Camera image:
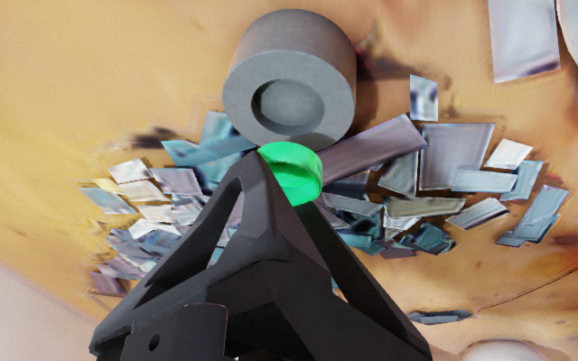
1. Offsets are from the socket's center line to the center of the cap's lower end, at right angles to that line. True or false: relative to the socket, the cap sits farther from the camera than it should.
True
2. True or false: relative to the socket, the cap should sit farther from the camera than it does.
False
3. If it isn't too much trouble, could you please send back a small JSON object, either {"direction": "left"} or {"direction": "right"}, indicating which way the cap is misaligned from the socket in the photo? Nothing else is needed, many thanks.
{"direction": "right"}
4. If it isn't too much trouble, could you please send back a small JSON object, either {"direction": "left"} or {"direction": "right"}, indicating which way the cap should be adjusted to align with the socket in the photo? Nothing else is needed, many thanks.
{"direction": "left"}
